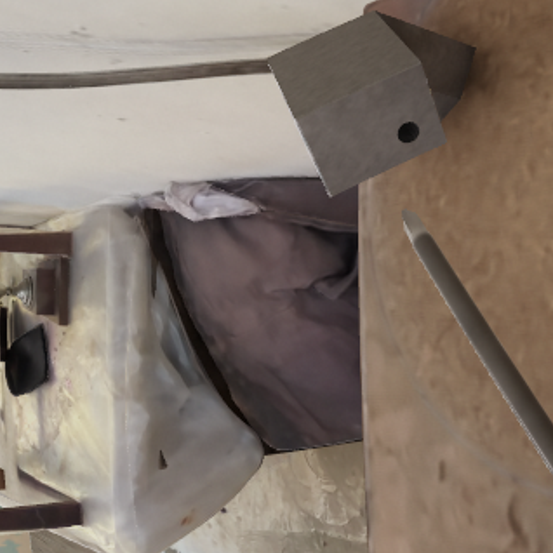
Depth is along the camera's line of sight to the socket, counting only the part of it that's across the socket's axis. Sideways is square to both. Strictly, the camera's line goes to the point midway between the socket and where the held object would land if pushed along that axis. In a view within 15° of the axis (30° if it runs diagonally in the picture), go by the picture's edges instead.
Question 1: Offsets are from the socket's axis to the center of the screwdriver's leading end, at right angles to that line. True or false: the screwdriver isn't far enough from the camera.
False
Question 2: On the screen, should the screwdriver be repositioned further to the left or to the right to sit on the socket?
It should be repositioned further to the right.
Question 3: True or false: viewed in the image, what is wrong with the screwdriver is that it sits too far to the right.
False
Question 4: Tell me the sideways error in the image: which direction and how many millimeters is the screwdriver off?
Left, 13 mm
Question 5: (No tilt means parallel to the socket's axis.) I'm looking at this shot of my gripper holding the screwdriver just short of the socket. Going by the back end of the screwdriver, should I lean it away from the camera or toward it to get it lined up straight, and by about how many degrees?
Toward the camera, 3°
